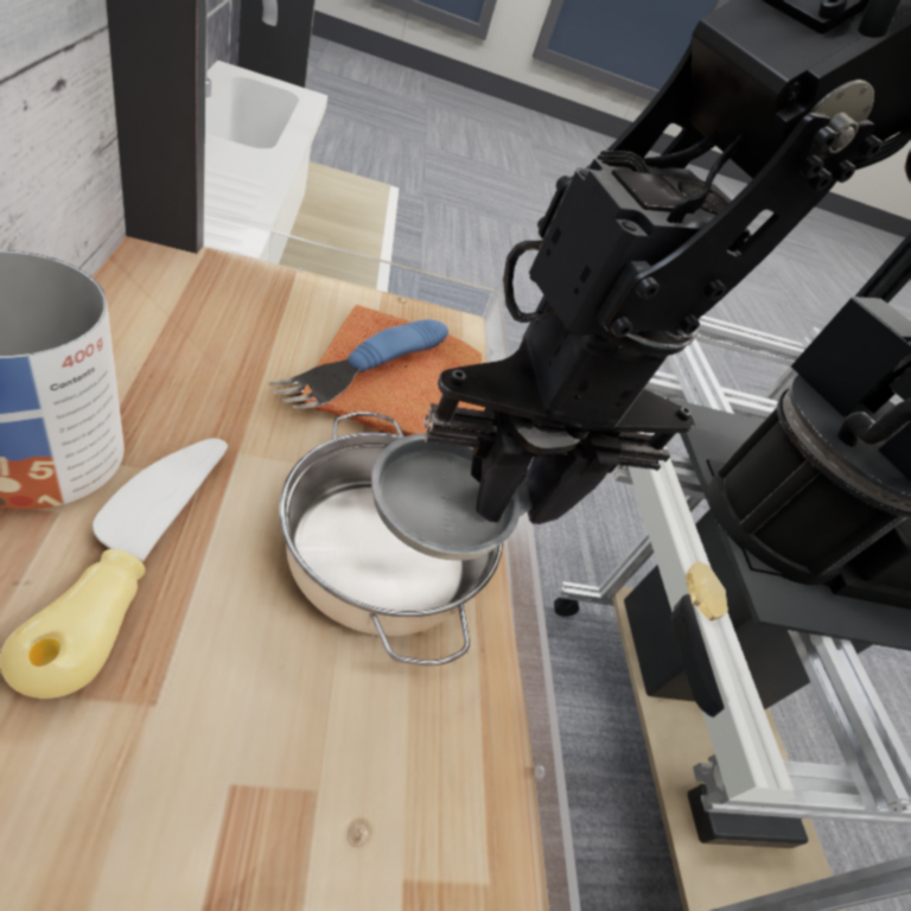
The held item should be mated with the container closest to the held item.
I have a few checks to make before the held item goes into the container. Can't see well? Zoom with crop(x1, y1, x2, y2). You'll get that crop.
crop(230, 150, 790, 710)
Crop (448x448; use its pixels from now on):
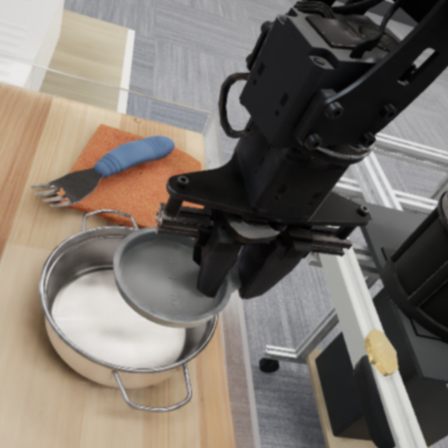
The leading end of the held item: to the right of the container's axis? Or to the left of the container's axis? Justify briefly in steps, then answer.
Lower end at (170, 280), container at (133, 289)
Gap along the axis ≈ 11.1 mm
Pushed straight in, it lands at (164, 292)
Its miss has a component of 30.0 px to the right
Scale that way ≈ 1.85 px/mm
Offset = 30.0 / 1.85 = 16.2 mm
Answer: right
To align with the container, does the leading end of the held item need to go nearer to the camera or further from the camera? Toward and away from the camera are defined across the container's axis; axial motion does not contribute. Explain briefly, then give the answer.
Lower end at (170, 280), container at (133, 289)
Gap along the axis ≈ 11.1 mm
Pushed straight in, it lands at (164, 292)
Its miss has a component of 9.0 px further from the camera
Scale that way ≈ 1.41 px/mm
Offset = 9.0 / 1.41 = 6.4 mm
Answer: nearer
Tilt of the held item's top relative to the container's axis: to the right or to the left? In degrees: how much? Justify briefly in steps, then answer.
Lower end at (170, 280)
10 mm back along its center line: (175, 268)
If it were straight, that would be at (175, 268)
The difference has a component of 0.1 px to the left
At about 1.93 px/mm, that's 0.1 / 1.93 = 0.1 mm
Its top leans asin(0.1 / 10) = 1° that way, so its lower end points to the right
Answer: left, 1°
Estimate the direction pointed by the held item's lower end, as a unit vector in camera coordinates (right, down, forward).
[-0.29, 0.67, 0.68]
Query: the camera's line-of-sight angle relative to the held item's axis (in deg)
43°
